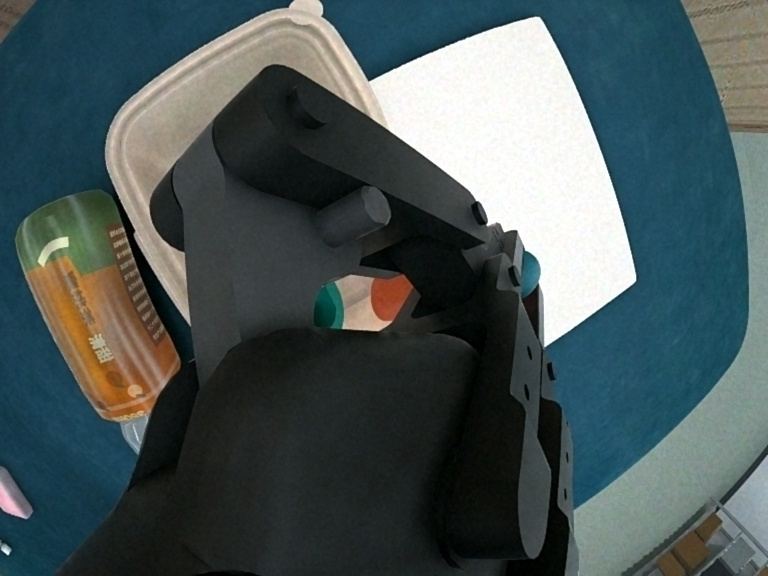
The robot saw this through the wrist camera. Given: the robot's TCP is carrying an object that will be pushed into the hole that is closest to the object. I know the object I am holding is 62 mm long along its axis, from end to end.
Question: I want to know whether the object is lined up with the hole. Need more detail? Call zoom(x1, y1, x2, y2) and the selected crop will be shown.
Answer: zoom(280, 80, 600, 400)
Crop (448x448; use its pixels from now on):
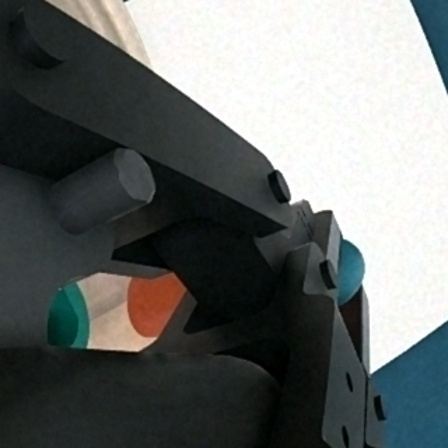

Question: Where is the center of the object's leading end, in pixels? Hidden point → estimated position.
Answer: [144, 304]

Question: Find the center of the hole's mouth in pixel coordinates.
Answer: [58, 316]

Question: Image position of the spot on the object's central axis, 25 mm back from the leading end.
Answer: [226, 294]

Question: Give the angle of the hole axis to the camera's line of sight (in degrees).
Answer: 52

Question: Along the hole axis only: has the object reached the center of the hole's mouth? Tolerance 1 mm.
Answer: no

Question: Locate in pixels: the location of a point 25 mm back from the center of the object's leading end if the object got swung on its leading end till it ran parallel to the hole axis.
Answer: [227, 286]

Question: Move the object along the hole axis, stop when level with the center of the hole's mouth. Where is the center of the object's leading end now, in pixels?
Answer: [59, 321]

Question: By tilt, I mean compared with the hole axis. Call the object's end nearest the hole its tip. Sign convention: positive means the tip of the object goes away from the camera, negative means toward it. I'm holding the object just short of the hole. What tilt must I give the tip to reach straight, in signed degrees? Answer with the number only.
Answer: -5

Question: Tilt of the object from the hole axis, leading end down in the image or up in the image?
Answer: up
